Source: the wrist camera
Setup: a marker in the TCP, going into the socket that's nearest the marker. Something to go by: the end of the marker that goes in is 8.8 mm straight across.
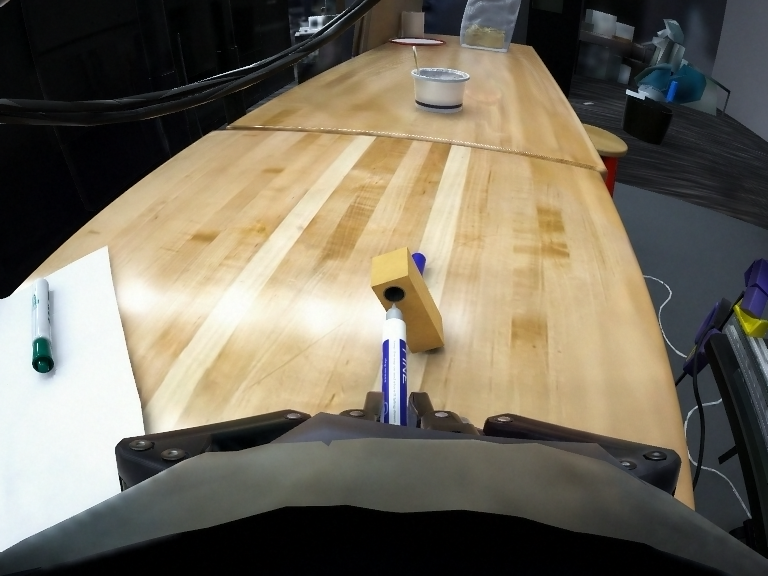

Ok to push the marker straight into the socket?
Not yet. Swing the marker's rear end 3.8° nearer to the camera, pivoting on its leading end. Move the marker 3.4 mm nearer to the camera. Then slide it straight in.
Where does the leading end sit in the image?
[394, 303]
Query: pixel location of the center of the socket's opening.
[394, 294]
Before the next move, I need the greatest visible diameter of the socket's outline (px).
20 px
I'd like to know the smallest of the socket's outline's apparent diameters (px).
14 px
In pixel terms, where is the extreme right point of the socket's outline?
[404, 294]
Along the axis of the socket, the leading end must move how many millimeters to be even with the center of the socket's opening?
3.8 mm
